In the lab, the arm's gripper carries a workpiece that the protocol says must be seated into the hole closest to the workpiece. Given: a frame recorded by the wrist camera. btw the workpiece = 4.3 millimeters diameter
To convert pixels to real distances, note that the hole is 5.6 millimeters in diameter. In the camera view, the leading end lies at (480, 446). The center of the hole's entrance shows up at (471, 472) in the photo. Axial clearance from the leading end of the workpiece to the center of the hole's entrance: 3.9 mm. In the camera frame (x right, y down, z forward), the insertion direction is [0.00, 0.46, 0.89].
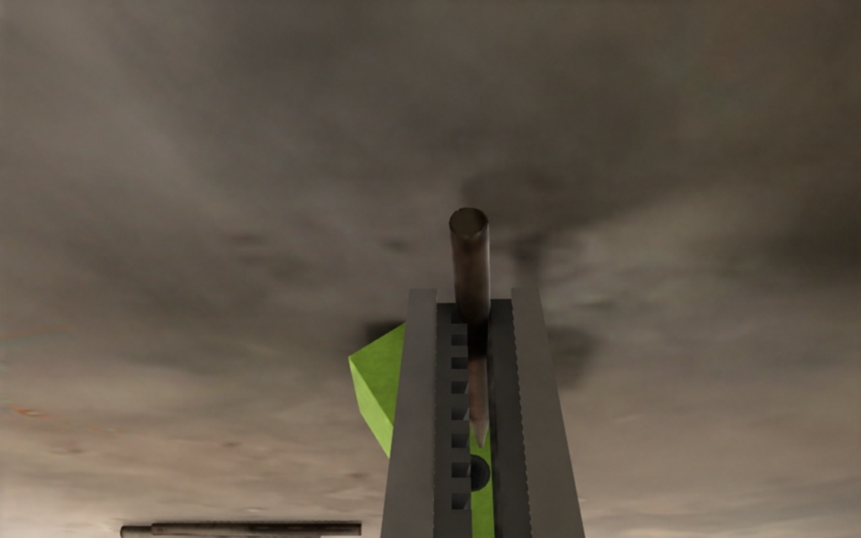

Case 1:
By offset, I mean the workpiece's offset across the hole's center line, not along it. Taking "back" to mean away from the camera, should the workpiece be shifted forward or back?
forward
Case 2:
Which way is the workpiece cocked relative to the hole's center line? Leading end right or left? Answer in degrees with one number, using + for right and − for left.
5
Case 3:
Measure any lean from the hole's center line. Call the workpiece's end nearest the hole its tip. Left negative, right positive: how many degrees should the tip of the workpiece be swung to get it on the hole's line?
-5°
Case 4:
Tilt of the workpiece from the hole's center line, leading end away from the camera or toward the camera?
Toward
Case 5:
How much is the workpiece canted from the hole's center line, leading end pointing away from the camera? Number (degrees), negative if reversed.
-5
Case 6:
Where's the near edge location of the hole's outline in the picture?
(468, 489)
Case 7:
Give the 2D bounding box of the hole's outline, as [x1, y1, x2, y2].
[455, 456, 487, 488]
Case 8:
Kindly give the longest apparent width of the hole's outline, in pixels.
33 px
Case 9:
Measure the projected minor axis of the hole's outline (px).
32 px
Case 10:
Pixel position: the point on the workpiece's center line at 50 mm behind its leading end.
(472, 292)
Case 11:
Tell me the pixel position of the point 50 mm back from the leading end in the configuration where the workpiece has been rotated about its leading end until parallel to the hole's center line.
(500, 328)
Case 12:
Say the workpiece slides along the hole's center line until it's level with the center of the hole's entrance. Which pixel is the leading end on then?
(479, 452)
